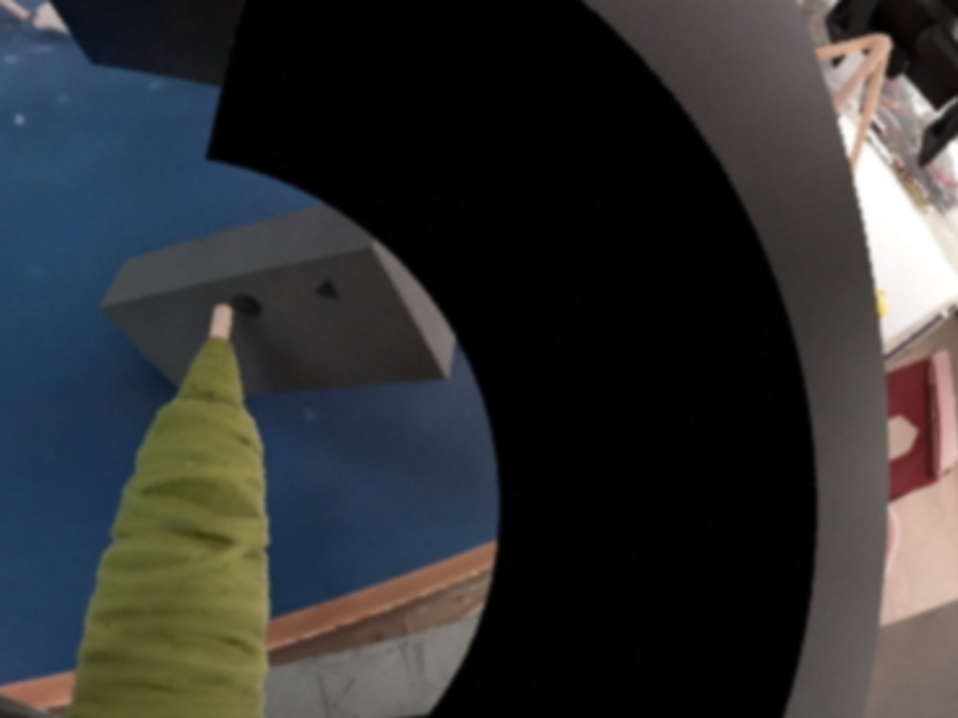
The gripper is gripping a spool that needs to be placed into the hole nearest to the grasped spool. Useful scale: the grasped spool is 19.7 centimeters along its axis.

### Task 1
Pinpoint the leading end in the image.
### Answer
[223, 308]
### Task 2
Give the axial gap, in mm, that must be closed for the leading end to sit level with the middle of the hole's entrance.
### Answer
5.3 mm
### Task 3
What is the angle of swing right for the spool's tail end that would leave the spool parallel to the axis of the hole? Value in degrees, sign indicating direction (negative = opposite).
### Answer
-13
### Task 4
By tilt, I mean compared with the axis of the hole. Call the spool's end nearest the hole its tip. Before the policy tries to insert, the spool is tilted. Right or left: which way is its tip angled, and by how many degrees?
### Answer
Left, 13 degrees
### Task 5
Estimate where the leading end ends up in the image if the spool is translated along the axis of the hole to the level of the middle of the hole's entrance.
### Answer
[231, 293]
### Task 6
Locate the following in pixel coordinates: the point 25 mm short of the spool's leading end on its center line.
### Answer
[209, 399]
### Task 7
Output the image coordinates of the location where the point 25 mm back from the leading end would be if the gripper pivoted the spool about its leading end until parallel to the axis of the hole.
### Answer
[186, 392]
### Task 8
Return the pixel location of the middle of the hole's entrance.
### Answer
[246, 305]
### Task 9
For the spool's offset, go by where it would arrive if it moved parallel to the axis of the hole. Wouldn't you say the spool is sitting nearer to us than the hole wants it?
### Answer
Yes
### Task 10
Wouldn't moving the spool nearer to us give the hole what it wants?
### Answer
No
